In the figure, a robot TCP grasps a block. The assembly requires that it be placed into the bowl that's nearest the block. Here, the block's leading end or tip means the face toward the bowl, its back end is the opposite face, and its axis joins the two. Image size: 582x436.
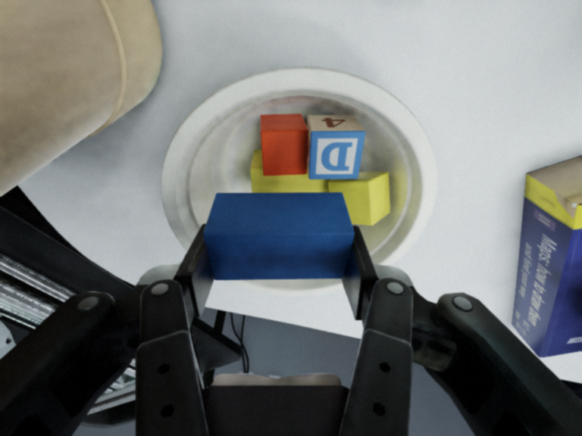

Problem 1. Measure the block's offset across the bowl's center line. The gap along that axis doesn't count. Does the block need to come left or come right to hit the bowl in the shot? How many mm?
Right, 10.3 mm

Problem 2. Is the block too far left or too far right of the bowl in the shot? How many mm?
Left, 10.3 mm

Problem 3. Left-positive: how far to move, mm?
-10.3 mm

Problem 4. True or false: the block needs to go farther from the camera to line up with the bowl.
True

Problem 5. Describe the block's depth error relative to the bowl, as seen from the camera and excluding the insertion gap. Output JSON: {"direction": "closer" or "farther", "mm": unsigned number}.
{"direction": "closer", "mm": 16.6}
